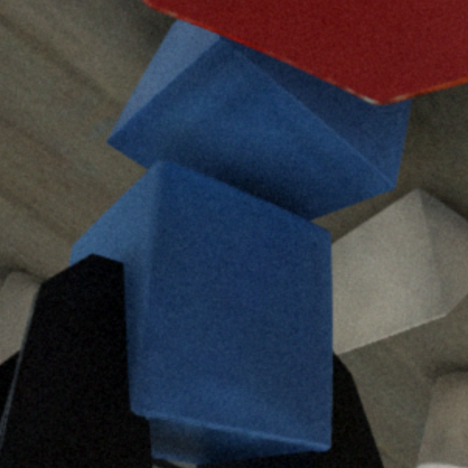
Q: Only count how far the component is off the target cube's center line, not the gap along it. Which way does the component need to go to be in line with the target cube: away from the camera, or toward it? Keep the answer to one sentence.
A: It needs to go toward the camera.
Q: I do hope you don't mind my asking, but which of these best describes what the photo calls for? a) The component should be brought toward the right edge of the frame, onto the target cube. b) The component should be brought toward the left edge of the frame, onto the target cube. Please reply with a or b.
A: a
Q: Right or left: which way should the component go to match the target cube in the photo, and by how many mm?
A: Right, 1.9 mm
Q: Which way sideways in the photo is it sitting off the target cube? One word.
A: left
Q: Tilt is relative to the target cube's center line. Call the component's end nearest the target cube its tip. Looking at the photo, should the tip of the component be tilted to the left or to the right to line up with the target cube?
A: To the right.
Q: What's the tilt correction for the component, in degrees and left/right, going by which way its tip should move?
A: 15° right
